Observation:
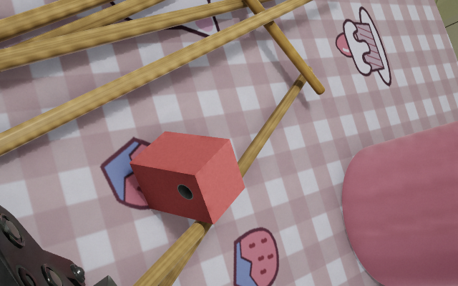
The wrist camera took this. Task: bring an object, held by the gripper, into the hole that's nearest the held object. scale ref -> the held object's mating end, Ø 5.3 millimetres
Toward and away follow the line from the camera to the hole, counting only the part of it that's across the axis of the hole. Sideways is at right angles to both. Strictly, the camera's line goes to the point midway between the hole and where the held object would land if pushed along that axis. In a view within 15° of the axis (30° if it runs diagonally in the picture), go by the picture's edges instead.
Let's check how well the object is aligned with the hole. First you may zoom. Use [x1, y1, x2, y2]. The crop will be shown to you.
[110, 116, 280, 286]
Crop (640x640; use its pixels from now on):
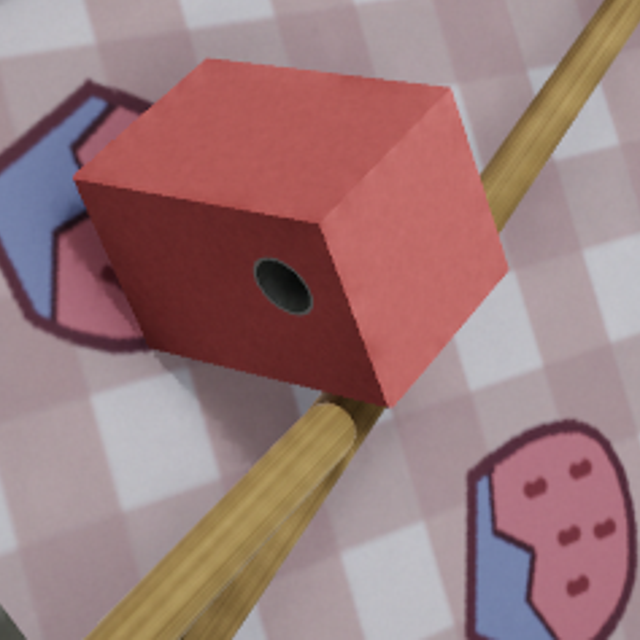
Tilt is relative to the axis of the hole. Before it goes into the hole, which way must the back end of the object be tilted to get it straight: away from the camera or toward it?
The back end must be tilted 11° away from the camera.
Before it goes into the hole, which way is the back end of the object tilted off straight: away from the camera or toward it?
The back end is tilted 11° toward the camera.
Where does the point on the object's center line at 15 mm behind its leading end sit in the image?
(246, 517)
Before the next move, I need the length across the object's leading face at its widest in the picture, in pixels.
57
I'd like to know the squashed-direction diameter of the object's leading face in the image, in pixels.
38
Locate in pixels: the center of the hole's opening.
(283, 286)
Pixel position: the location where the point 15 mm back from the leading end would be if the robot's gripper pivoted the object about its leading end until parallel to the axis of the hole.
(238, 535)
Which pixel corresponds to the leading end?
(337, 421)
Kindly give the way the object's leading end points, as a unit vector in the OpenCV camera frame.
[0.48, -0.43, 0.77]
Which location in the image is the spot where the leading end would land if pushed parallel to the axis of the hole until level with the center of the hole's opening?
(391, 358)
